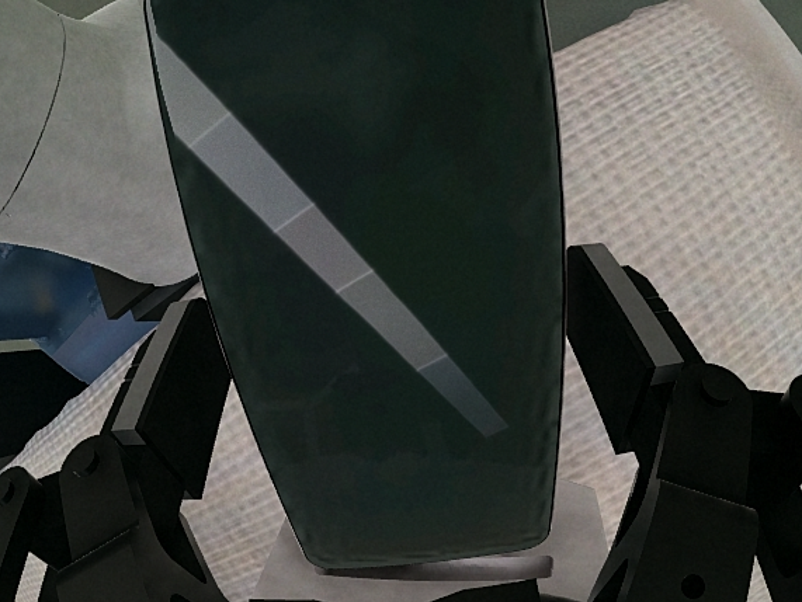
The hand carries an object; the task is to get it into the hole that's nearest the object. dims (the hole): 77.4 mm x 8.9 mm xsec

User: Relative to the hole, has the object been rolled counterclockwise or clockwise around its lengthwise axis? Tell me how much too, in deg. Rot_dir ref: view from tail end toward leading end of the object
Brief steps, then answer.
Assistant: Across its leading end, its midline runs from (321,563) to (536,541)
Matched to the hole, that would run from (324,550) to (538,554)
So it's rolled about 9° counterclockwise
Answer: Counterclockwise, 9 degrees
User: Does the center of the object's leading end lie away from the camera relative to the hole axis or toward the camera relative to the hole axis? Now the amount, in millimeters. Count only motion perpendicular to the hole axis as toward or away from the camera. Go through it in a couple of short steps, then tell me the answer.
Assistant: Leading end at (428,556), hole at (430,569)
Gap along the axis ≈ 3.6 mm
Pushed straight in, it lands at (429,562)
Its miss has a component of 7.1 px away from the camera
Scale that way ≈ 2.48 px/mm
Offset = 7.1 / 2.48 = 2.9 mm
Answer: Away, 2.9 mm
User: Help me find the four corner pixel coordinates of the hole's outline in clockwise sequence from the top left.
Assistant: (318,553), (553,554), (555,577), (311,574)
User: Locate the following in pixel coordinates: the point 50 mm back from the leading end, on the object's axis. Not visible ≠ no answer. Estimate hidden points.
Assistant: (408,435)
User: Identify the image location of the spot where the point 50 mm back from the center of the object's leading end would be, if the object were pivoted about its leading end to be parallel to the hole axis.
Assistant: (405,435)
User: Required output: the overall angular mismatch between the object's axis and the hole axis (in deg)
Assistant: 1 degree
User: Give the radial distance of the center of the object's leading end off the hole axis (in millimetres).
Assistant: 2.9 mm
